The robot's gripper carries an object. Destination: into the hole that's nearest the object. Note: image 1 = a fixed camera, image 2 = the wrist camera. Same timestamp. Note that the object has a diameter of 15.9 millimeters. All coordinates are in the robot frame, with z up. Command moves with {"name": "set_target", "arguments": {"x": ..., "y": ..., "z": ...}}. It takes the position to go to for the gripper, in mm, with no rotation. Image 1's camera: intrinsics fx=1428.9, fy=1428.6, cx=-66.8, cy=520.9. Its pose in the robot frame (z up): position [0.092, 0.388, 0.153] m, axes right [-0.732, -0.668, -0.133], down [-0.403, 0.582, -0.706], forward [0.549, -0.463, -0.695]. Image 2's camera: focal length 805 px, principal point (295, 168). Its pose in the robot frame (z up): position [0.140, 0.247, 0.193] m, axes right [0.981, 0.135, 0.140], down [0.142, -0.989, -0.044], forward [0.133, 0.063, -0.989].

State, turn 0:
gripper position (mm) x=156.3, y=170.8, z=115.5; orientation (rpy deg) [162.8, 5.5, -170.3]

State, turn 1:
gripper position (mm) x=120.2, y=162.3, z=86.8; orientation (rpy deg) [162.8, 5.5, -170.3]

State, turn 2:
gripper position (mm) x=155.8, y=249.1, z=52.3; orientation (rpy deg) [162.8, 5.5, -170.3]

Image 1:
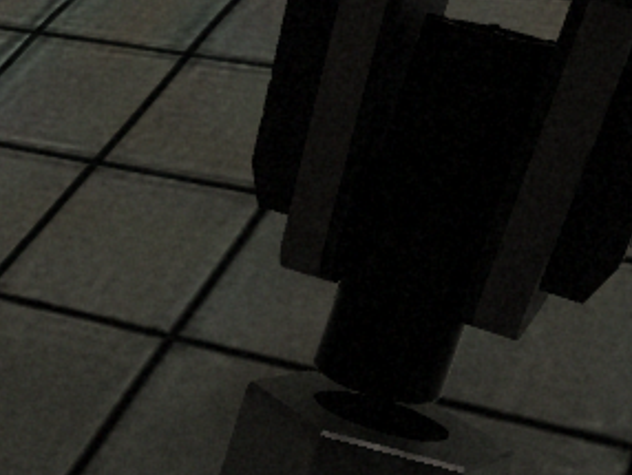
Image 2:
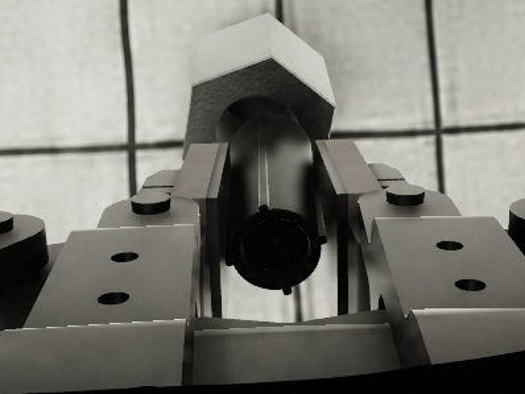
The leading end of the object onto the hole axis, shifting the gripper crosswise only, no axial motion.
{"name": "set_target", "arguments": {"x": 153.0, "y": 250.7, "z": 53.2}}
